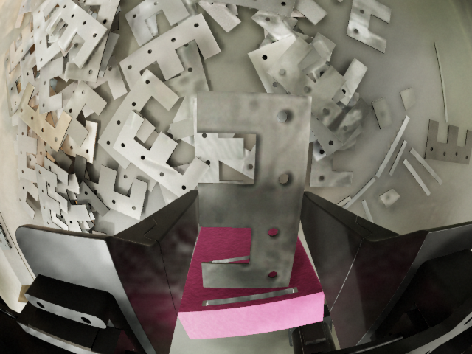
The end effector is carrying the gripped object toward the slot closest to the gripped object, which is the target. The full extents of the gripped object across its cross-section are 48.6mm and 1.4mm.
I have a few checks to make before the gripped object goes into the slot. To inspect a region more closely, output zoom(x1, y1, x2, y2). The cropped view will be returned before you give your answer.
zoom(60, 40, 350, 330)
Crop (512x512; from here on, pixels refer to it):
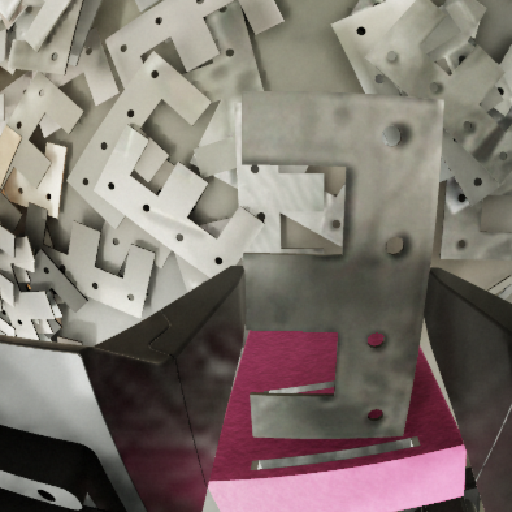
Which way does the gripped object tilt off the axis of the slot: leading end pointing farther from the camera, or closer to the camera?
farther
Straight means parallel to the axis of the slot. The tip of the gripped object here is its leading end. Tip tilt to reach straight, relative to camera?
3° toward the camera.
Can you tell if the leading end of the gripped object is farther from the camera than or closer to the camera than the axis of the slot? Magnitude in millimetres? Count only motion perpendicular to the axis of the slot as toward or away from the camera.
farther, 2 mm
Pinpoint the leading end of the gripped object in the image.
(328, 437)
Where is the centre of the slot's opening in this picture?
(334, 456)
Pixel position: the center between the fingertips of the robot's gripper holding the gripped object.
(330, 285)
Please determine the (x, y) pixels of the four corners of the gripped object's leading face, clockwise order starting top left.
(253, 434), (402, 433), (403, 436), (252, 437)
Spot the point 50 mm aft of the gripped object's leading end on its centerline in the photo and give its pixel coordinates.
(336, 297)
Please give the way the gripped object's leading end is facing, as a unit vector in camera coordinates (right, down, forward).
[-0.02, 0.96, 0.29]
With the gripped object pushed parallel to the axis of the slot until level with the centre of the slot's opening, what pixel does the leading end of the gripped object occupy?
(332, 453)
